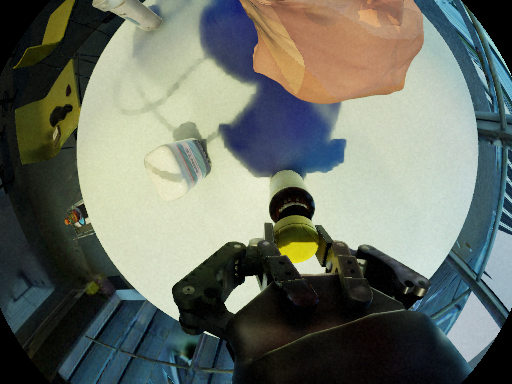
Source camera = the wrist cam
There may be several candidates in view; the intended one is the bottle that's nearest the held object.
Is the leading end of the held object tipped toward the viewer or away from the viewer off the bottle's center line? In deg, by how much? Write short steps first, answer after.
Leading end at (293, 234)
10 mm back along its center line: (294, 241)
If it were straight, that would be at (294, 240)
The difference has a component of 1.2 px away from the viewer
At about 0.99 px/mm, that's 1.2 / 0.99 = 1.2 mm
Its tail end leans asin(1.2 / 10) = 7° that way, so its leading end points toward the viewer
So: 7° toward
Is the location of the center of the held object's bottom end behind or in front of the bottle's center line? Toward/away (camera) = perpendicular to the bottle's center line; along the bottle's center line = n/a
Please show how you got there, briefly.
Leading end at (293, 234), bottle at (294, 220)
Gap along the axis ≈ 16.7 mm
Pushed straight on, it lands at (291, 224)
Its miss has a component of 3.5 px away from the viewer
Scale that way ≈ 0.93 px/mm
Offset = 3.5 / 0.93 = 3.8 mm
So: Behind
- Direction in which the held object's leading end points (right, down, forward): [0.05, -0.44, 0.90]
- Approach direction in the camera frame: [0.07, -0.33, 0.94]
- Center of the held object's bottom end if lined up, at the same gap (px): (296, 229)
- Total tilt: 7°
